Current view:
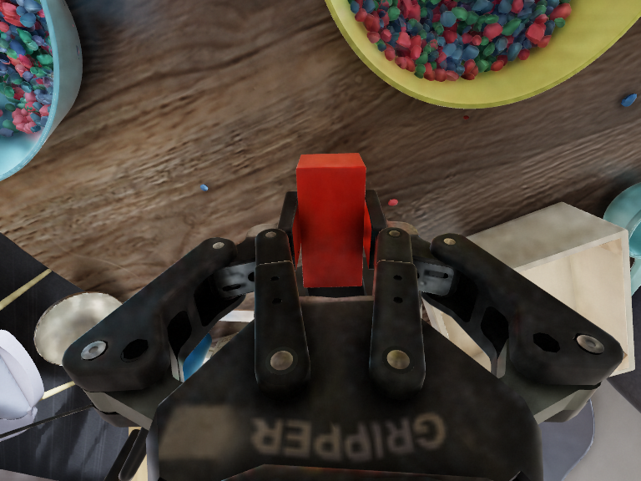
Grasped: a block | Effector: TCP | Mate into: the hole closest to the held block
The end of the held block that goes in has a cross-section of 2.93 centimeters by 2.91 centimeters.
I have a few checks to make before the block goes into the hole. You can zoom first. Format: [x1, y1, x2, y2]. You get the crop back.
[220, 150, 450, 380]
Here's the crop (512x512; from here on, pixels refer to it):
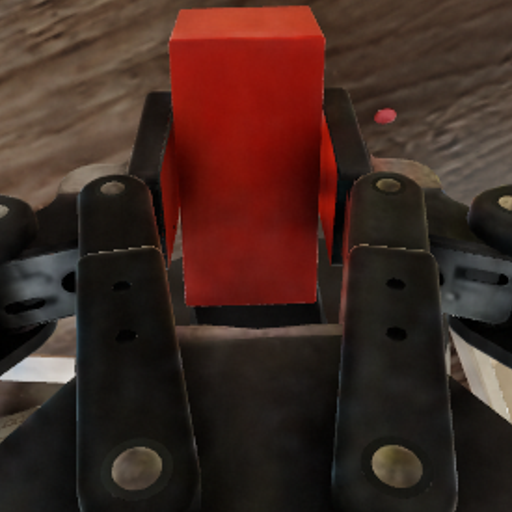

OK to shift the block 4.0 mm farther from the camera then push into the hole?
Not yet. Tilt the block's rear end 7° left and 2° farther from the camera, pivoting on its leading end. Then make that move, and slide it straight in.
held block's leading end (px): (249, 271)
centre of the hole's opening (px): (256, 322)
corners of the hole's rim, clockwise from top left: (191, 294), (316, 278), (335, 356), (185, 374)
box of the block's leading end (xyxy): [185, 240, 316, 307]
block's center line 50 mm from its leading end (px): (246, 67)
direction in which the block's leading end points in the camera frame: [0.03, 0.90, 0.44]
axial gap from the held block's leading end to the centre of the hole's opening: 17.3 mm
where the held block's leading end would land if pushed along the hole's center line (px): (258, 331)
